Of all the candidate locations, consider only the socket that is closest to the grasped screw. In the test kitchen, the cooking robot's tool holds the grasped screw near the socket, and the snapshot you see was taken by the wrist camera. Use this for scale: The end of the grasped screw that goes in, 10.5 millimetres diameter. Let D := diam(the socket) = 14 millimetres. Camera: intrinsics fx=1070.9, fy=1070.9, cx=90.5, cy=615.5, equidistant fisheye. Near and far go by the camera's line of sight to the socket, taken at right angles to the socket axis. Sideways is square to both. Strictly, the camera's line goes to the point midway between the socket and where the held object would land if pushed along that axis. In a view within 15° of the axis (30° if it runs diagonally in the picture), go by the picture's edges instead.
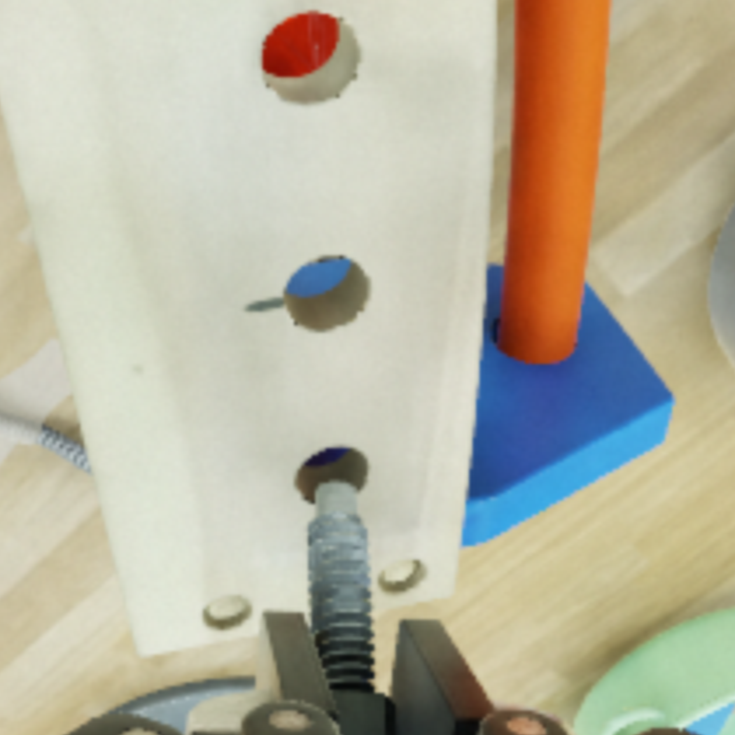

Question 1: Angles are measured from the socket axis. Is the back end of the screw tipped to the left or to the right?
left

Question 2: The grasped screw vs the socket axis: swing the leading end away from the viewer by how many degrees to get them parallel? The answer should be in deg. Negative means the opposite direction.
11.2

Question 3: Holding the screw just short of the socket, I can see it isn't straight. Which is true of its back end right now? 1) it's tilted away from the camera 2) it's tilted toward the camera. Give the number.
1

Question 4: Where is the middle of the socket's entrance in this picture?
(333, 476)

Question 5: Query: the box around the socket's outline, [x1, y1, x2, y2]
[296, 447, 369, 503]

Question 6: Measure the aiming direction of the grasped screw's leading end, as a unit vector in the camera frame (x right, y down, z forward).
[0.06, -0.91, 0.40]

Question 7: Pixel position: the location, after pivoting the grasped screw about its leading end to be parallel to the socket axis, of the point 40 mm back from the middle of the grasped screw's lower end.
(398, 666)

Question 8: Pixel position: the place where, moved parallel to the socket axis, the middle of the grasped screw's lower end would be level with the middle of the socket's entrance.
(330, 477)
